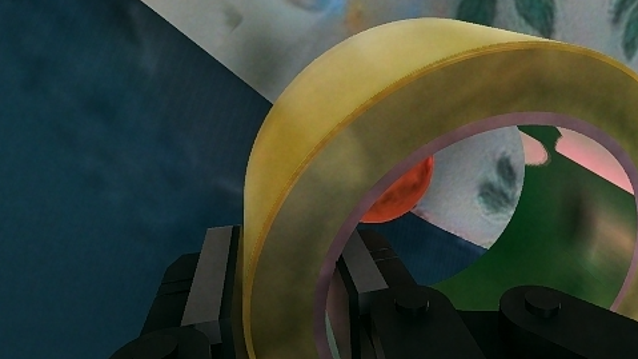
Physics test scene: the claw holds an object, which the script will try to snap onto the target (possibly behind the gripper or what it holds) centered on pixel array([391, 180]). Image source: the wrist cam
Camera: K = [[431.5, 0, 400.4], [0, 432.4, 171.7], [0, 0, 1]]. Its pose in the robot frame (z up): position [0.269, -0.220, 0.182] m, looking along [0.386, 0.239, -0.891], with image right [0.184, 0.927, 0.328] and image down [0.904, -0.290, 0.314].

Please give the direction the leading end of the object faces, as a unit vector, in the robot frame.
[-0.08, 0.03, -1.00]
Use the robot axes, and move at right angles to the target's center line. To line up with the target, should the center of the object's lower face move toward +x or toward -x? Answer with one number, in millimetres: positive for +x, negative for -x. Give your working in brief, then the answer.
Move to the right ≈ -3.4 mm, along [0.19, 0.98, 0.00]
Move toward the bottom of the picture ≈ 2.0 mm, along [0.98, -0.19, 0.00]
x: -3.4 × 0.19 + 2.0 × 0.98 = 1.3 mm
=> 1.3
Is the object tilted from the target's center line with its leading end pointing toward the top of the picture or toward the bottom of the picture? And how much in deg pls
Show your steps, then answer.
Leading end at [420, 193]
30 mm back along its center line: [462, 245]
If it were straight, that would be at [464, 236]
The difference has a component of 8.9 px toward the bottom of the picture
At about 3.55 px/mm, that's 8.9 / 3.55 = 2.5 mm
Its tail end leans asin(2.5 / 30) = 5° that way, so its leading end points toward the top of the picture
=> 5° up
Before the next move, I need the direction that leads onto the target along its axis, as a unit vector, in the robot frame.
[0.00, 0.00, -1.00]
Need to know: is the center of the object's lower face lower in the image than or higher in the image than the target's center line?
higher
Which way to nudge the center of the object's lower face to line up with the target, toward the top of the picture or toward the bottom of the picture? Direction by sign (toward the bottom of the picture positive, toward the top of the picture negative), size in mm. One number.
2.0
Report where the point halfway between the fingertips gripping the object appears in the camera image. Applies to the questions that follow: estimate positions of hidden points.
[284, 272]
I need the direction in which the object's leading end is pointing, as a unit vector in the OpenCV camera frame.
[-0.31, -0.39, 0.87]
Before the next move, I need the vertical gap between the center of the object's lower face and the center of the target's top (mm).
19.2
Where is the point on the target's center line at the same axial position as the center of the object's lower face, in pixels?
[410, 201]
